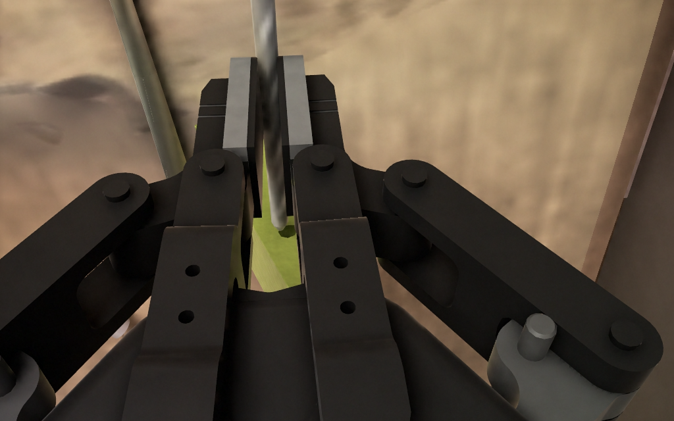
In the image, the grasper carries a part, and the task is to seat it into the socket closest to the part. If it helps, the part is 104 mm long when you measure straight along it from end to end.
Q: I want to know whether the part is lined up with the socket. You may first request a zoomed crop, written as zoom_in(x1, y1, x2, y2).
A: zoom_in(240, 180, 340, 280)
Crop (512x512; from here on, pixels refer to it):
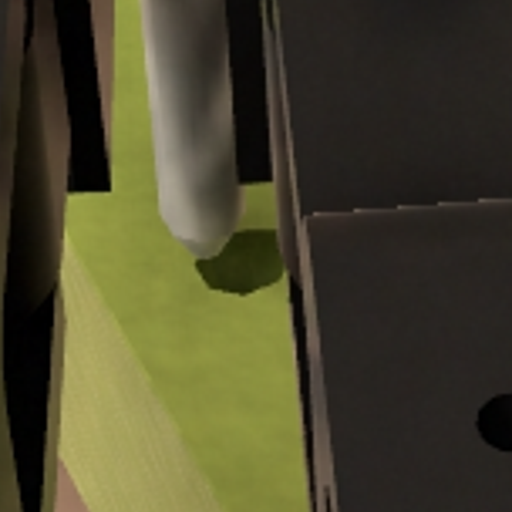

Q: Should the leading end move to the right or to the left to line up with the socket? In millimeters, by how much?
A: Right, 2.1 mm

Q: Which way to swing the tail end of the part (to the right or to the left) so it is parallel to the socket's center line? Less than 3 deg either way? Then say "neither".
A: Left

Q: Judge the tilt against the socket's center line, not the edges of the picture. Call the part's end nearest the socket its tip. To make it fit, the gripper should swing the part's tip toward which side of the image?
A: Right
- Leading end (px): (205, 247)
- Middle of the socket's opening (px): (243, 259)
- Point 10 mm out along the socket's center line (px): (221, 144)
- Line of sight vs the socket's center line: 45 deg
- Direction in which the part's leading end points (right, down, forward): [-0.01, 0.72, 0.70]
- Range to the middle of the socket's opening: 20.4 cm
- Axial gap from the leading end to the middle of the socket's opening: 1.3 mm
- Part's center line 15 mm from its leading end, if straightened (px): (169, 70)
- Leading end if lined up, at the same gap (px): (240, 244)
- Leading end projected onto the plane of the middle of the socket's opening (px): (208, 262)
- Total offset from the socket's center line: 2.2 mm
